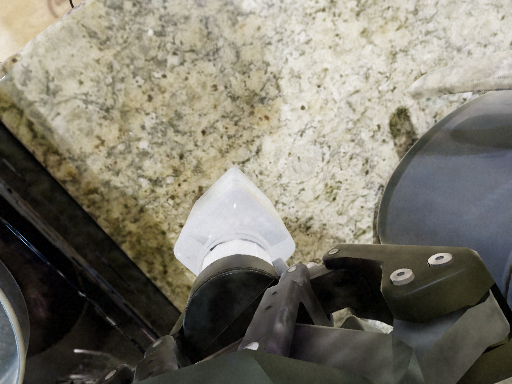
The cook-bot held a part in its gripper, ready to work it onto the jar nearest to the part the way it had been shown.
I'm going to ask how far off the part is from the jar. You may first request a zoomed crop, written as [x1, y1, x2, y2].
[140, 180, 320, 360]
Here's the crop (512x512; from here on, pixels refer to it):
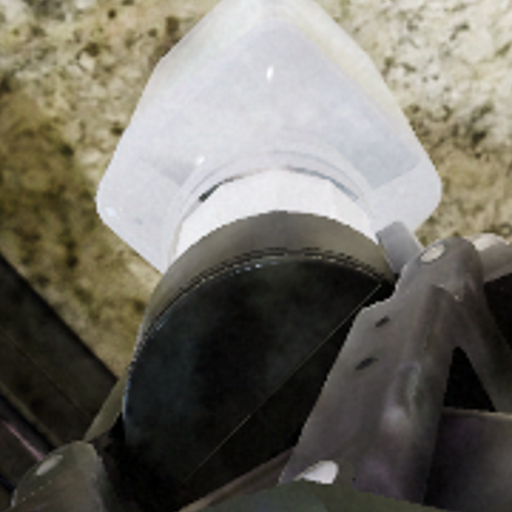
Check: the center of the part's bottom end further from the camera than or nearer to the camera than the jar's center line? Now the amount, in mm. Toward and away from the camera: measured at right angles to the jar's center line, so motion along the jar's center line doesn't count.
Nearer, 0.4 mm
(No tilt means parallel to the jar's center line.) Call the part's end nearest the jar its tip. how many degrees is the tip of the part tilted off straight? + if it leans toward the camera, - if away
-6°
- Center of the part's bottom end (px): [281, 342]
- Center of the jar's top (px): [278, 306]
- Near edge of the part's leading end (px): [274, 209]
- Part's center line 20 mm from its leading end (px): [288, 410]
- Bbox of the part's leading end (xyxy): [139, 209, 417, 470]
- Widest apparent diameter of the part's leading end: 281 px
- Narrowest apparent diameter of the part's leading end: 256 px
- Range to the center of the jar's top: 16.0 cm
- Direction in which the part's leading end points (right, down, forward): [-0.12, -0.13, 0.98]
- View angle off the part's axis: 31°
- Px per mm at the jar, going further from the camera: 4.3
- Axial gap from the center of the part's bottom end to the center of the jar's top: 12.3 mm
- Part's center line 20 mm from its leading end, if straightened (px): [286, 422]
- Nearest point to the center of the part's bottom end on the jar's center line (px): [280, 344]
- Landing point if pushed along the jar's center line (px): [279, 304]
